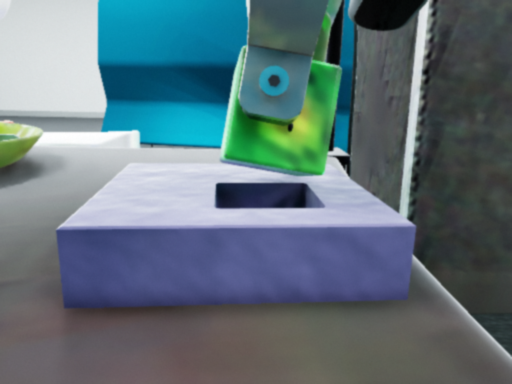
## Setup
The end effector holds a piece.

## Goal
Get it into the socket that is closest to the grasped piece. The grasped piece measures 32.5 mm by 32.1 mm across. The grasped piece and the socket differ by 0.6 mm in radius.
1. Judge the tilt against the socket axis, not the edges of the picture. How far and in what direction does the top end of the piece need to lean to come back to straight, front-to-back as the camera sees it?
14° toward the camera
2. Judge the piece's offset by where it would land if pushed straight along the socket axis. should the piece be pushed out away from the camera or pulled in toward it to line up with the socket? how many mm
pulled in toward the camera, 6.7 mm
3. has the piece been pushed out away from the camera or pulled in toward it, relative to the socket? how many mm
pushed out away from the camera, 6.7 mm
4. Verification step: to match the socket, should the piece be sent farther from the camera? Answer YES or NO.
NO
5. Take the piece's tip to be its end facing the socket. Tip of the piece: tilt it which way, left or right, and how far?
8° to the right
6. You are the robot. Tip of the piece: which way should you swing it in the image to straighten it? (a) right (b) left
a
